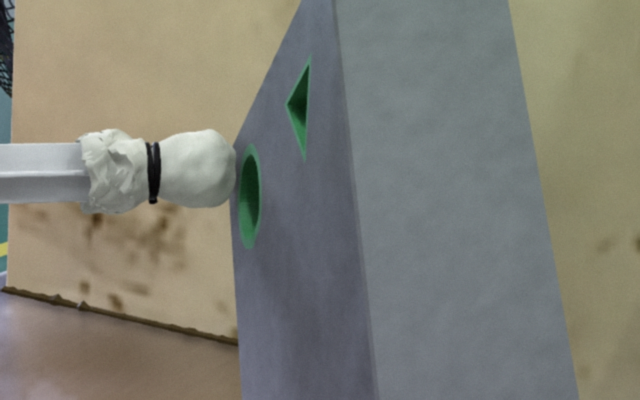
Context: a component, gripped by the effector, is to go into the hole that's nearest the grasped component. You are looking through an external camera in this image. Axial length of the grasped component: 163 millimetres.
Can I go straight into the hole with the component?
No. Swing the component's back end 3.0° up in the image, pivoting on its leading end. Move the component 7 mm down in the image and 10 mm towards the camera. Then slide it straight in.
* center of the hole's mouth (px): [249, 197]
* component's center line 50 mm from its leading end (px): [21, 174]
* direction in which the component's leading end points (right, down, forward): [0.96, -0.03, 0.28]
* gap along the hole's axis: 2 mm
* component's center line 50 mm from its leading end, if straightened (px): [21, 163]
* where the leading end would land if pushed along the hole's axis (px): [241, 170]
